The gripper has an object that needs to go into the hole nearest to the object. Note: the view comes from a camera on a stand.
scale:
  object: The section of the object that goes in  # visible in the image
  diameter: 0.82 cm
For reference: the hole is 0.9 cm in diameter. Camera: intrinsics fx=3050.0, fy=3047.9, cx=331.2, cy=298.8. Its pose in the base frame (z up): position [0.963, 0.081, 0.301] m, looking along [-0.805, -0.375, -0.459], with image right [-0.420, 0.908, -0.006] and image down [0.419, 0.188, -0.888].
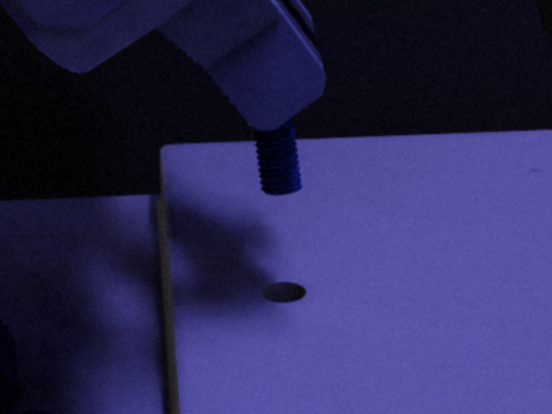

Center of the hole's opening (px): (283, 291)
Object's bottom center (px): (281, 189)
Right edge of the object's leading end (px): (302, 186)
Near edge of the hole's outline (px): (283, 302)
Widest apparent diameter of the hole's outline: 45 px
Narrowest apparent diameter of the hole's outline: 20 px
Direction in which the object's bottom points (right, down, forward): [0.11, 0.93, 0.34]
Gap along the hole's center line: 22.6 mm
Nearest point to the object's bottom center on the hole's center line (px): (281, 190)
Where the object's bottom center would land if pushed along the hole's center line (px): (283, 290)
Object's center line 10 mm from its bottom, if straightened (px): (281, 143)
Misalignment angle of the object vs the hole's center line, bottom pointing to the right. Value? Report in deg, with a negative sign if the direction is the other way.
+6
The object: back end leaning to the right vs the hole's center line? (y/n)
No
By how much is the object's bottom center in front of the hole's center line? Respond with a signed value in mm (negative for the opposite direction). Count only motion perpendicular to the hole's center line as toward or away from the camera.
-0.6
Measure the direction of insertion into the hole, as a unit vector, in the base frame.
[0.00, 0.00, -1.00]
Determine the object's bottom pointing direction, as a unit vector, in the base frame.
[0.07, 0.15, -0.99]
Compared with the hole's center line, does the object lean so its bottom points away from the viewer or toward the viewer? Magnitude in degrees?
Toward, 7°
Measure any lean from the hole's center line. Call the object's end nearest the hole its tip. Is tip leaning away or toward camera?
toward
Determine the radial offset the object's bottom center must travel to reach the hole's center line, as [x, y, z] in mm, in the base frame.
[0.5, 0.3, 0.0]
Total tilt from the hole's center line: 9°
